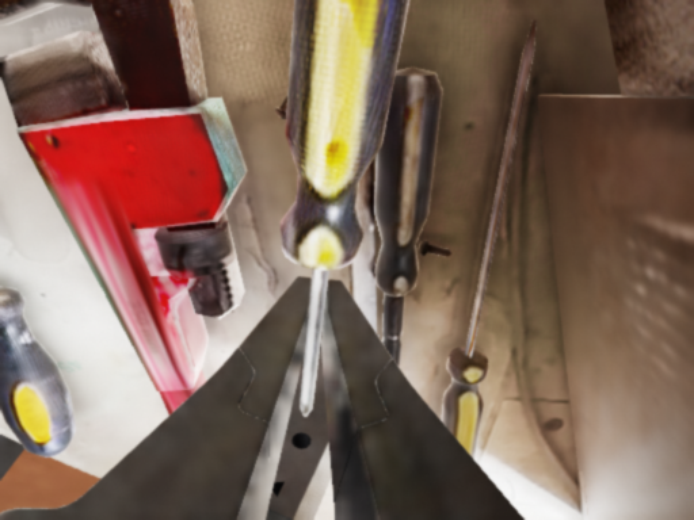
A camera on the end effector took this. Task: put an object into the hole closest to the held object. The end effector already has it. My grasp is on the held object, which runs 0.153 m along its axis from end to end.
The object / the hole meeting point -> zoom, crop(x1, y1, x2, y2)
crop(230, 350, 370, 490)
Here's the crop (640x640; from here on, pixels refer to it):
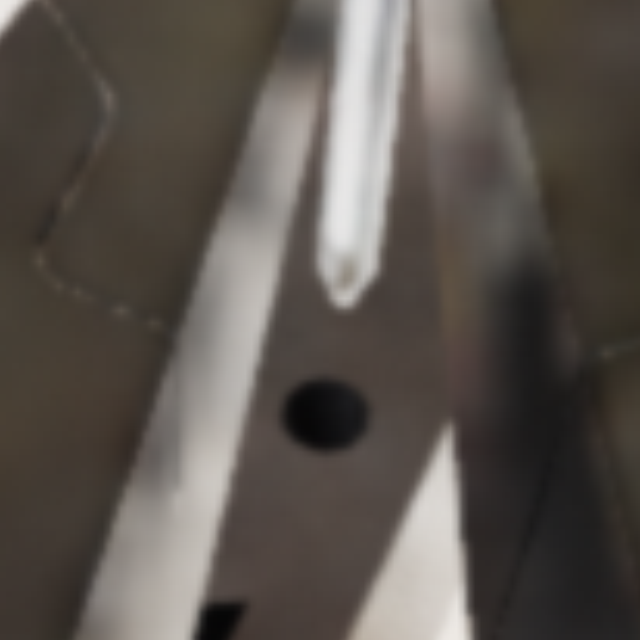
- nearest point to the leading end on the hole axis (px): (333, 347)
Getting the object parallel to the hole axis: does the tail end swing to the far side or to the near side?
far side
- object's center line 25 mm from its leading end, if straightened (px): (374, 39)
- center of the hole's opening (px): (325, 414)
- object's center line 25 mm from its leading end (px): (374, 61)
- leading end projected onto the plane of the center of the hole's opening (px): (334, 363)
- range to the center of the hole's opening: 15.3 cm
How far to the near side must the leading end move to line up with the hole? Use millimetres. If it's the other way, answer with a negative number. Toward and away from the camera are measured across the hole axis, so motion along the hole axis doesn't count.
5
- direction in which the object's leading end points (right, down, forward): [-0.14, 0.83, 0.54]
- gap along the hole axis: 7 mm
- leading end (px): (342, 297)
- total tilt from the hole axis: 5 deg
